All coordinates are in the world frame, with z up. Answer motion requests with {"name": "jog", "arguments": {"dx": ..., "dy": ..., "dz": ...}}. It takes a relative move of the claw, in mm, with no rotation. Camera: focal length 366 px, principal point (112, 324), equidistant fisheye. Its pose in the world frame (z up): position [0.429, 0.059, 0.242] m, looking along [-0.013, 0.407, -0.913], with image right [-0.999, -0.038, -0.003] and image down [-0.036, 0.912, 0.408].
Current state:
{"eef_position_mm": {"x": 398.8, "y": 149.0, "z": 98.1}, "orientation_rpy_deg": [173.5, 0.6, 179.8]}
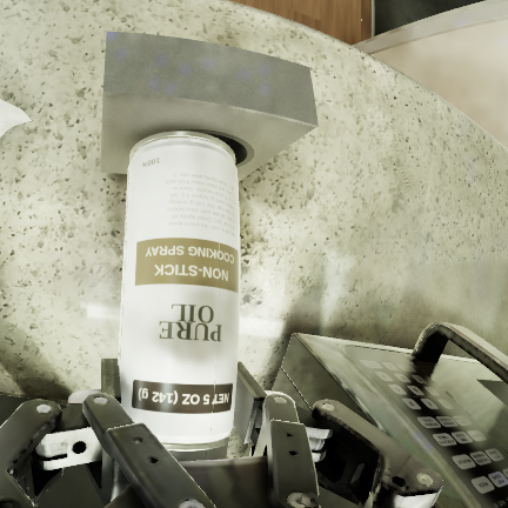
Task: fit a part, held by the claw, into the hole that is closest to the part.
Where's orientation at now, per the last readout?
[173.5, 0.6, 179.8]
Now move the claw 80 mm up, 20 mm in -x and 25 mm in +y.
{"name": "jog", "arguments": {"dx": -20.0, "dy": 25.0, "dz": 80.0}}
